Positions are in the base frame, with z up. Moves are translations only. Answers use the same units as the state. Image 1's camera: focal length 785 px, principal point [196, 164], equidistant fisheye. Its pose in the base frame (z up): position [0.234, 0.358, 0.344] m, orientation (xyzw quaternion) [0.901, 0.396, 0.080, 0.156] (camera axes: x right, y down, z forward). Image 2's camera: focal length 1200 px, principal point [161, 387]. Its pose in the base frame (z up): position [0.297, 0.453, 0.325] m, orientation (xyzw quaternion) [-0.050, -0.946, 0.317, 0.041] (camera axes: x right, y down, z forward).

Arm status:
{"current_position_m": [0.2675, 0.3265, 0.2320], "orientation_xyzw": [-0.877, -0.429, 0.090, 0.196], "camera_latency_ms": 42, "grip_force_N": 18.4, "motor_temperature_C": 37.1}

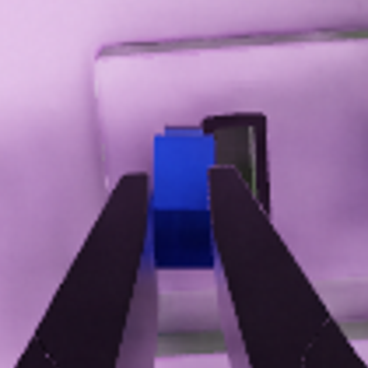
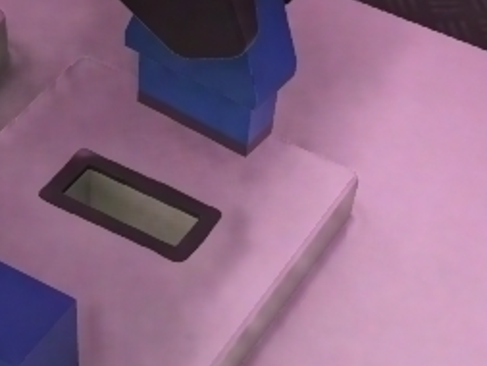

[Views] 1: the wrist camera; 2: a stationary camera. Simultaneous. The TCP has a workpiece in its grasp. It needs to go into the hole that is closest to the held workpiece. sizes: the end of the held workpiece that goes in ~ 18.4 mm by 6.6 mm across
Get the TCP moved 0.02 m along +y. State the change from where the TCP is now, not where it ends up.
[0.0000, 0.0200, 0.0000]

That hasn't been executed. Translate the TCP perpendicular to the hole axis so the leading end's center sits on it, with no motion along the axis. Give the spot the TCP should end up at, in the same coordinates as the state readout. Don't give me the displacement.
[0.2779, 0.3311, 0.2320]
